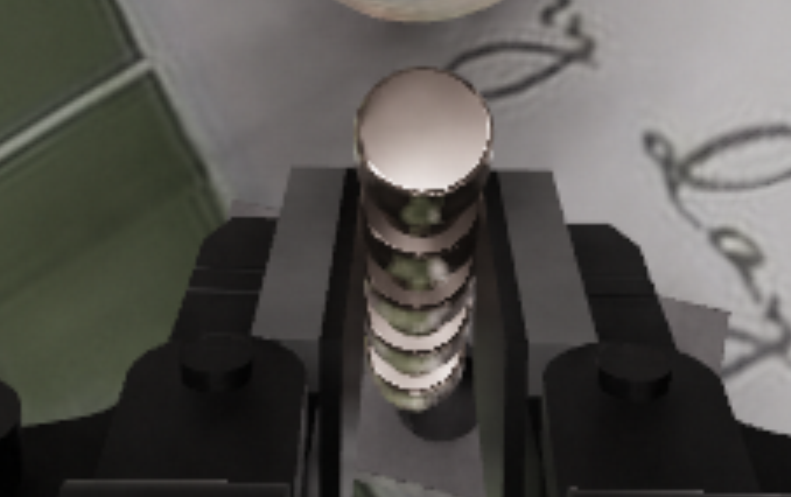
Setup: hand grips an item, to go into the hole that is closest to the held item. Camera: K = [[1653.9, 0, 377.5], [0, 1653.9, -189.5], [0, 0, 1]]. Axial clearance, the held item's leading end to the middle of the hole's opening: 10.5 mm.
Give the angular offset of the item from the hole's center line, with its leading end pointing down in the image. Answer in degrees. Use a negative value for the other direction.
7
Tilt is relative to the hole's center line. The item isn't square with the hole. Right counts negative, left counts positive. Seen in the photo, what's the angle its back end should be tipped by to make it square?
8°
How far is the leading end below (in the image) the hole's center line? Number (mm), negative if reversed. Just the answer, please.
0
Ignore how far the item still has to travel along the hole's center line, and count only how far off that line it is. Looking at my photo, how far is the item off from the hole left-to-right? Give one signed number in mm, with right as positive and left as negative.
-2 mm
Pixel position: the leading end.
(413, 378)
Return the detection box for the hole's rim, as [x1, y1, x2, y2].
[390, 334, 491, 441]
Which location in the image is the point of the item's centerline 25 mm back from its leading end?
(416, 319)
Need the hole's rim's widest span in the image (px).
108
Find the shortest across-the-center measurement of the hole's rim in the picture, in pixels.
101
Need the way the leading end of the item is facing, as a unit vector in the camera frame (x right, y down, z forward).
[0.01, 0.55, 0.84]
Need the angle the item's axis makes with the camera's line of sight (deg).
14
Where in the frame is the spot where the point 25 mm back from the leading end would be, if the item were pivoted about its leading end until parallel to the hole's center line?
(385, 348)
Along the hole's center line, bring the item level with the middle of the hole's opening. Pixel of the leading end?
(423, 388)
